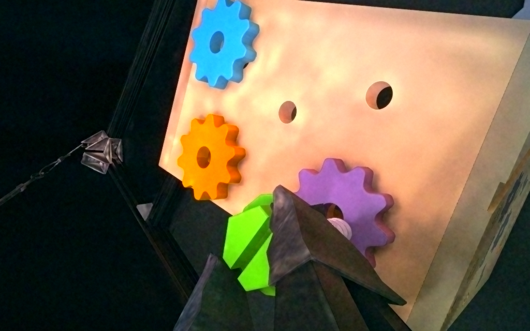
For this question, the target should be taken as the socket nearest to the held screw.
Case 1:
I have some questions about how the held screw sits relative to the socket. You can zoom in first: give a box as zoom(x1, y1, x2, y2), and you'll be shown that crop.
zoom(290, 160, 390, 260)
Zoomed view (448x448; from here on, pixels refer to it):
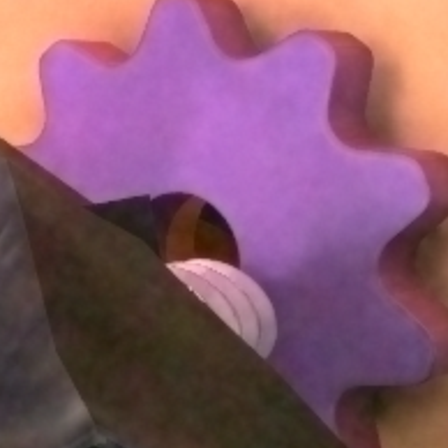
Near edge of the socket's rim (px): (237,248)
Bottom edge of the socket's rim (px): (192,326)
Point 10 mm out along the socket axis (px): (124,267)
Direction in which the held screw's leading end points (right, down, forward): [0.62, 0.04, 0.79]
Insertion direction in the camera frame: [0.66, 0.03, 0.75]

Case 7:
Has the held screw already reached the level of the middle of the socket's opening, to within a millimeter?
Yes
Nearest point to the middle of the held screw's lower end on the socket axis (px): (175,259)

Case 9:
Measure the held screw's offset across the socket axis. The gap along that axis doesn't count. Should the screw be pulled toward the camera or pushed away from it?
pushed

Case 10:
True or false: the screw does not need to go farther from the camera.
False

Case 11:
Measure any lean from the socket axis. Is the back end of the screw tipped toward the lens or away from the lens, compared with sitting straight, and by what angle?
Toward the lens, 3°
